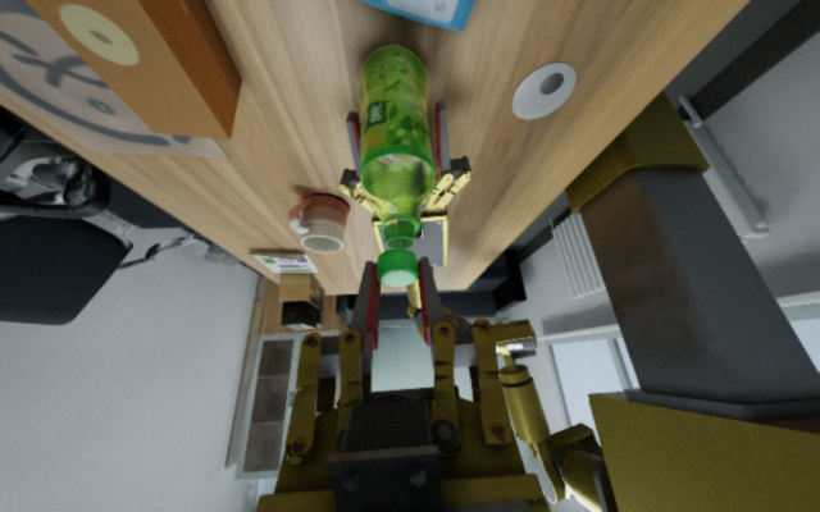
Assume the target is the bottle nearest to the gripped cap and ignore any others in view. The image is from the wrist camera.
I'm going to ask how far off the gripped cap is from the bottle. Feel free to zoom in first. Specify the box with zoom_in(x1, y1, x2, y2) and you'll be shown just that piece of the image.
zoom_in(320, 210, 450, 340)
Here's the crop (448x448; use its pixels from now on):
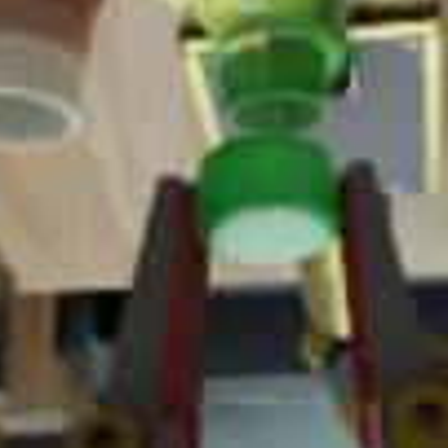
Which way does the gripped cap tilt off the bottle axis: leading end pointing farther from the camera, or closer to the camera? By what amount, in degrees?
Farther, 9 deg
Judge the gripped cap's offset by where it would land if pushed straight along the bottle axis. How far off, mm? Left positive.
2.9 mm
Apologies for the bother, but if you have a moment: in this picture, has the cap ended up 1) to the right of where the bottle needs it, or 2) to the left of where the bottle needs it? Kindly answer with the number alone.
2
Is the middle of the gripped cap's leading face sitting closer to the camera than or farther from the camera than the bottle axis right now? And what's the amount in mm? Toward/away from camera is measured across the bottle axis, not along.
Unclear from this view: probably between 11.0 mm closer and 1.0 mm closer. A closer look or another angle would help.
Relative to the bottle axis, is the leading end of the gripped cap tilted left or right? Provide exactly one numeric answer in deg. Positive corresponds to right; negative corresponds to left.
0
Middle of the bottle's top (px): (277, 115)
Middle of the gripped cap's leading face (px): (266, 166)
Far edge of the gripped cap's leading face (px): (267, 197)
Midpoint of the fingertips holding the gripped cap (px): (270, 217)
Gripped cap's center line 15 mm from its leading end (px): (269, 229)
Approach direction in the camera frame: [-0.05, -0.93, 0.37]
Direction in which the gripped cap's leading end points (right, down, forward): [-0.06, -0.86, 0.51]
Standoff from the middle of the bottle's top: 13.4 mm
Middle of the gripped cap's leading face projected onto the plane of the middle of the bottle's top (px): (264, 110)
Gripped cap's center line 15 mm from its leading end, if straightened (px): (268, 233)
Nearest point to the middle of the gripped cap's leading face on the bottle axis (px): (280, 171)
